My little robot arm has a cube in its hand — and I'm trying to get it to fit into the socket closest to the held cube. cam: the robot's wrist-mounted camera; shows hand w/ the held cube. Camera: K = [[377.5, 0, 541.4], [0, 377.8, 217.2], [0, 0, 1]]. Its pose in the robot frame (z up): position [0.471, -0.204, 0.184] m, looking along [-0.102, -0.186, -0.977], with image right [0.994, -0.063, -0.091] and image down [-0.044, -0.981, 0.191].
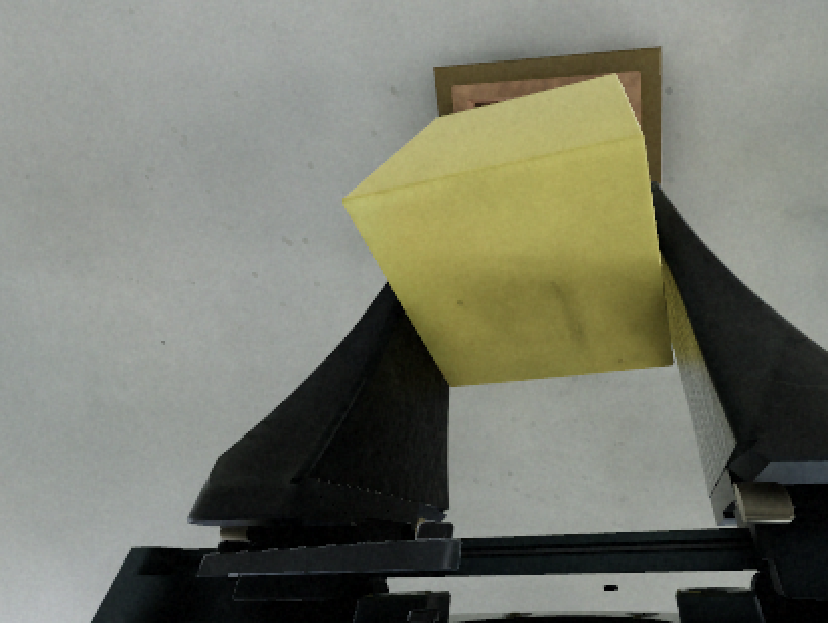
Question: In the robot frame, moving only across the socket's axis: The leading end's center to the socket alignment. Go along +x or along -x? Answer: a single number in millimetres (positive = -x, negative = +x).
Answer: 0

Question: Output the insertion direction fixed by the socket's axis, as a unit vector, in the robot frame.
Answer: [0.00, 0.00, -1.00]

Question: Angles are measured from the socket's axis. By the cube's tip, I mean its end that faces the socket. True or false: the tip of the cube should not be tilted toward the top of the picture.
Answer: True

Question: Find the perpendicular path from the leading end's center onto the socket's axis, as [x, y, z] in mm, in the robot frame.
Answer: [0.2, 1.1, 0.0]

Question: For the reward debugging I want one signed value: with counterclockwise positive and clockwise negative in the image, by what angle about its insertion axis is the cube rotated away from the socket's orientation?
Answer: 9°

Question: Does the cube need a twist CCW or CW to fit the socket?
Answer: It needs a 9° twist CW.

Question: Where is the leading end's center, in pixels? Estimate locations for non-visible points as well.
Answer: (545, 180)

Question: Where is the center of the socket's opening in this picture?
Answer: (549, 173)

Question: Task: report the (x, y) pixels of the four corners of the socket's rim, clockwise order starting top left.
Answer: (467, 99), (625, 87), (628, 243), (481, 249)

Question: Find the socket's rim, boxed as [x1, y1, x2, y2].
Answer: [467, 87, 628, 249]

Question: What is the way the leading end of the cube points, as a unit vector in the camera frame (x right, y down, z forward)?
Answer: [0.09, -0.51, 0.86]

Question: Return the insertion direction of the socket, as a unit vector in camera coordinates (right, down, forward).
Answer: [0.09, -0.19, 0.98]

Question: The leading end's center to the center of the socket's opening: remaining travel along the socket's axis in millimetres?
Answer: Unclear when looking along the axis: about 11 to 27 mm. A look from the side would settle it.

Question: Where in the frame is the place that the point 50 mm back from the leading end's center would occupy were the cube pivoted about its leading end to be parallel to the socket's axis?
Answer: (526, 201)

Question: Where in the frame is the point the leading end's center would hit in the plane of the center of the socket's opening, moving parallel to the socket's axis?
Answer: (548, 175)

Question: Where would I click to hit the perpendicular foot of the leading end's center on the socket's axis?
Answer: (545, 176)
